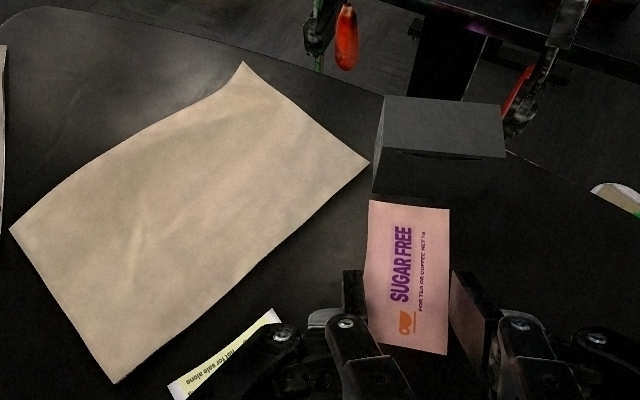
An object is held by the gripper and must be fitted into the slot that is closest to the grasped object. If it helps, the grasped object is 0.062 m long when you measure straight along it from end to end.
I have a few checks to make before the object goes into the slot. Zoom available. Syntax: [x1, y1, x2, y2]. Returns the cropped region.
[270, 50, 570, 350]
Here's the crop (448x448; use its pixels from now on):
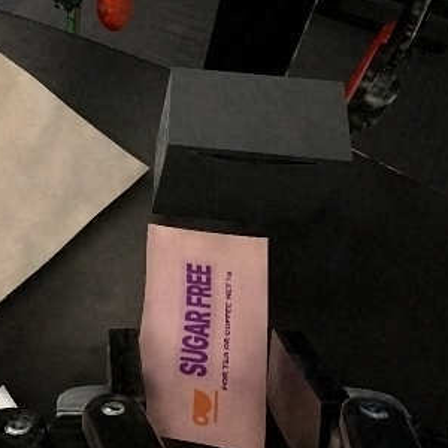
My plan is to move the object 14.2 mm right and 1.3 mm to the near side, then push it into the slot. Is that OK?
Yes. It's already straight, so go ahead.
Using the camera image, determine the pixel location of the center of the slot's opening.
(254, 160)
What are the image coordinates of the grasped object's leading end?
(207, 231)
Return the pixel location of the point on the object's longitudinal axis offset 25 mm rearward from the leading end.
(203, 310)
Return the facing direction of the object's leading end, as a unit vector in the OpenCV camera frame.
[0.13, -0.88, 0.45]
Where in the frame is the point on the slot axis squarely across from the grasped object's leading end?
(256, 229)
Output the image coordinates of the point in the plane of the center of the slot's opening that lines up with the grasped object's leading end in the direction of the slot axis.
(208, 164)
